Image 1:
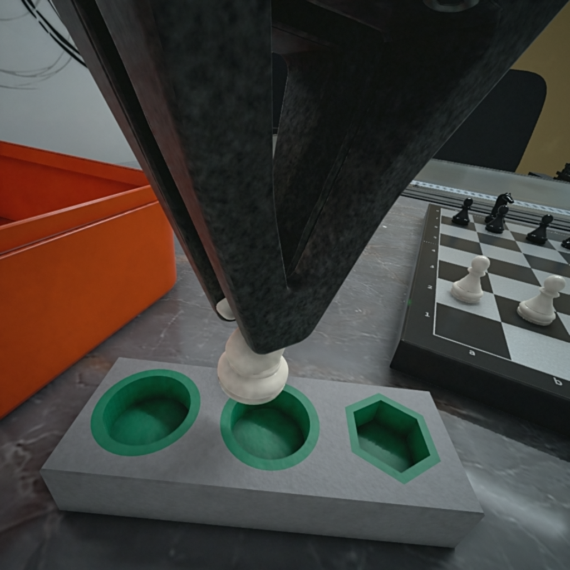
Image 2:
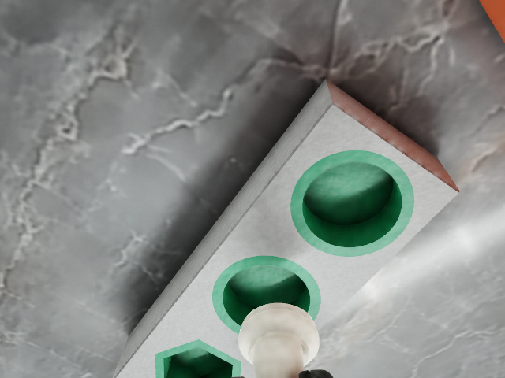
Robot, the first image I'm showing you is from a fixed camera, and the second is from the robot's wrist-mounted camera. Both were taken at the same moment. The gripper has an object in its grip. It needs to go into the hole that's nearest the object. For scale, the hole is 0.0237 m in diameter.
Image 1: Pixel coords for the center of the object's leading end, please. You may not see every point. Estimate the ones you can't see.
(251, 379)
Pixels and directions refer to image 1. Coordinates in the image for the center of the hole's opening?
(270, 419)
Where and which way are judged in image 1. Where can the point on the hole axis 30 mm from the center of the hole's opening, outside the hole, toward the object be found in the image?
(281, 343)
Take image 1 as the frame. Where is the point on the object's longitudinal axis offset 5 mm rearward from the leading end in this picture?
(253, 365)
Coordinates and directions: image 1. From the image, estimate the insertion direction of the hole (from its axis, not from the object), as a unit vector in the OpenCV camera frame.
[-0.12, 0.85, 0.51]
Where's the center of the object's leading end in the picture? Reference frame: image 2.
(278, 328)
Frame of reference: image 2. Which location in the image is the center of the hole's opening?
(266, 300)
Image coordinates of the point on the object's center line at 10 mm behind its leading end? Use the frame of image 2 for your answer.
(278, 363)
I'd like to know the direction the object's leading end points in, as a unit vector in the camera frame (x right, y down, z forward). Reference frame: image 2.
[0.04, -0.52, 0.85]
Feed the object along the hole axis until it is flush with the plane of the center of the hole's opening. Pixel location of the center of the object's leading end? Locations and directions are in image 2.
(279, 283)
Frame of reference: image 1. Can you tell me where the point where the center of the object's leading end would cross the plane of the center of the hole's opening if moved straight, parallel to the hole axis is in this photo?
(248, 418)
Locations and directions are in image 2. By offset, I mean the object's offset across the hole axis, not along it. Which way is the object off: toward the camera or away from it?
Toward the camera, 5.8 mm.
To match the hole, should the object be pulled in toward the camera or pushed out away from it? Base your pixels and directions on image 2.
Pushed out
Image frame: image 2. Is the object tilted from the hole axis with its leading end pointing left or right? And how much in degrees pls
left, 1°
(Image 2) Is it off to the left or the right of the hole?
right
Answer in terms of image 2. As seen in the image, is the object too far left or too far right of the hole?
Too far right
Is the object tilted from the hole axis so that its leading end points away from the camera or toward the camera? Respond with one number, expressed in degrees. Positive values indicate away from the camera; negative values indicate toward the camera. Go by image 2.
-4
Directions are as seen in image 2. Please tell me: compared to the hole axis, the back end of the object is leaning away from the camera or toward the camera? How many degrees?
away, 4°
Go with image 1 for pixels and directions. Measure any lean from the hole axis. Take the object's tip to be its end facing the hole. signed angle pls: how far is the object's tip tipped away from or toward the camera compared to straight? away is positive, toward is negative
-3°
